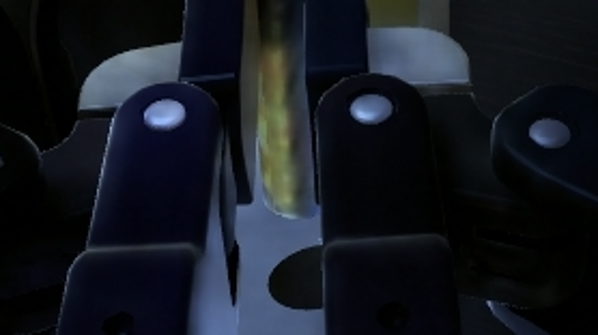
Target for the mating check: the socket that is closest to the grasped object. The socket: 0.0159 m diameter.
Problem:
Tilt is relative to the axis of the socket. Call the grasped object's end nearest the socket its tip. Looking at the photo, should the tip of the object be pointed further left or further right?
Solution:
It should be pointed further right.
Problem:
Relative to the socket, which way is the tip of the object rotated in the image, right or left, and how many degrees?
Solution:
Left, 6 degrees
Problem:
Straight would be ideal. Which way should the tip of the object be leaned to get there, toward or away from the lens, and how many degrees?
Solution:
Toward the lens, 7°
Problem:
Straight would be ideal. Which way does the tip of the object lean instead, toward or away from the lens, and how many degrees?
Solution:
Away from the lens, 7°
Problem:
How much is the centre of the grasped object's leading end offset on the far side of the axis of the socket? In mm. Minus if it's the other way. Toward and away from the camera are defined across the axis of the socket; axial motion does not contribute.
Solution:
-2.8
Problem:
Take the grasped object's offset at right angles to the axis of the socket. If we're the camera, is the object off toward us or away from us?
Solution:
toward us
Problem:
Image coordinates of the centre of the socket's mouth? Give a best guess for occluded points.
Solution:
[317, 276]
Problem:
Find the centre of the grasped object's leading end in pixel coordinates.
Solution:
[300, 198]
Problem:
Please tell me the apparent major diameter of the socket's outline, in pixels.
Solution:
102 px
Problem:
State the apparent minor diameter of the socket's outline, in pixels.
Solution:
63 px
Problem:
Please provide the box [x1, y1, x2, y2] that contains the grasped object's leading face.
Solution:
[263, 174, 336, 223]
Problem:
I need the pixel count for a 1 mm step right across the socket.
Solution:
6.4
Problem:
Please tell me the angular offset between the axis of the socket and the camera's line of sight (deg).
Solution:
53°
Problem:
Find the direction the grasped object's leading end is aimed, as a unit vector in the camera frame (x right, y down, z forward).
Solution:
[0.04, 0.86, 0.52]
